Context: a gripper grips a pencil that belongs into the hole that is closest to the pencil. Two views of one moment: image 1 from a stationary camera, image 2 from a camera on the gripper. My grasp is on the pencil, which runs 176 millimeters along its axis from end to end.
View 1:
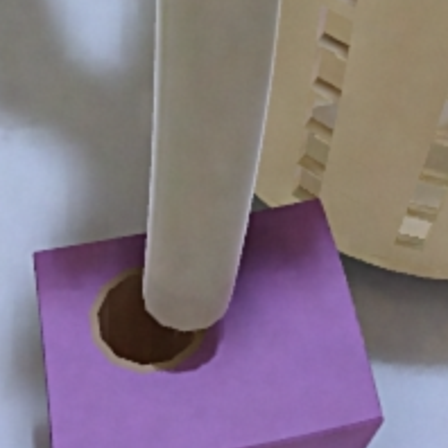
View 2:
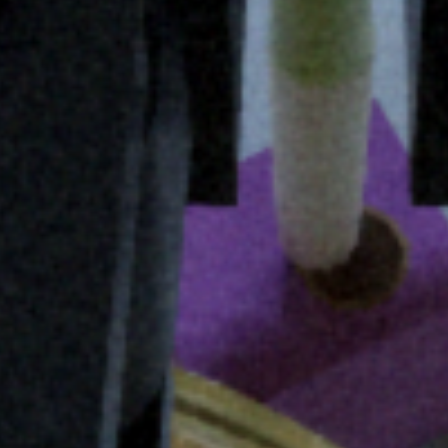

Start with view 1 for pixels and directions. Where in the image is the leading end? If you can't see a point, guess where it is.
(185, 305)

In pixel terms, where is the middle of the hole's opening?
(149, 317)

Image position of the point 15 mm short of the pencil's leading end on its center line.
(203, 176)

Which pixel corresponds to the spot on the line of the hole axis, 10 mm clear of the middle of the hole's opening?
(150, 259)

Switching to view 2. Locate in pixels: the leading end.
(318, 234)

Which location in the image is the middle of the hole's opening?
(353, 256)

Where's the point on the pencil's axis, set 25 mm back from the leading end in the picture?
(319, 168)

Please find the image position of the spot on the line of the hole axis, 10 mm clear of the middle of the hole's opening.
(354, 214)

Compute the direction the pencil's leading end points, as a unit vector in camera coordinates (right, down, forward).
[-0.01, 0.22, 0.98]

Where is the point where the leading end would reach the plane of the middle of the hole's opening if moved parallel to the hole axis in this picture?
(318, 253)

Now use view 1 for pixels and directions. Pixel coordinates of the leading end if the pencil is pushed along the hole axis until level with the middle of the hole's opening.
(182, 329)

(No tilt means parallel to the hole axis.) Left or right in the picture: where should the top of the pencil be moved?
Left

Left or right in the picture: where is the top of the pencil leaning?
Right

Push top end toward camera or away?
toward

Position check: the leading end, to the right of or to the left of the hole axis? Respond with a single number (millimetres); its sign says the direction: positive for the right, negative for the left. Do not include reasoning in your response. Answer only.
3.0

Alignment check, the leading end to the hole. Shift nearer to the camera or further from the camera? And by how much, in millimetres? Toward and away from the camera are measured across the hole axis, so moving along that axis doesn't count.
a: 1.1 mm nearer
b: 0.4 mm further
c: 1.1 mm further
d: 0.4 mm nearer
c
